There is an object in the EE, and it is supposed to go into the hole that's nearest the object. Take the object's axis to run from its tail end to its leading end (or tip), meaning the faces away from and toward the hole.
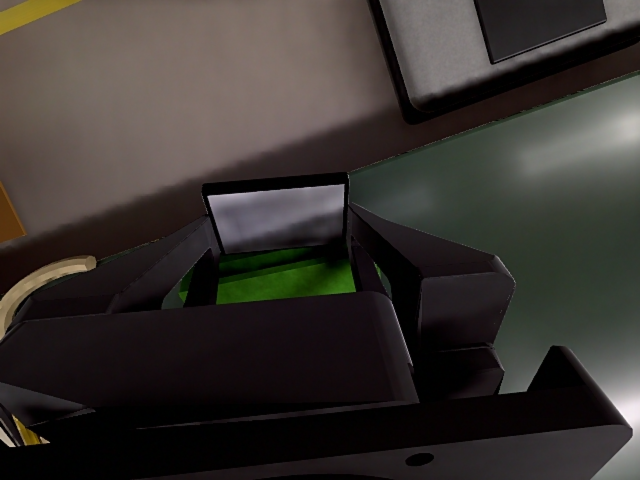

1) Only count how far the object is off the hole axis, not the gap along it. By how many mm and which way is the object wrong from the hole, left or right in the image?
9.4 mm right
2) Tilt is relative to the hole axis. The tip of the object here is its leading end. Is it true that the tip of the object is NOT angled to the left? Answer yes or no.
no
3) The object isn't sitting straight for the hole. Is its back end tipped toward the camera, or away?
Toward
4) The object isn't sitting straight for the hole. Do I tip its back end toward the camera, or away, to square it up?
Away
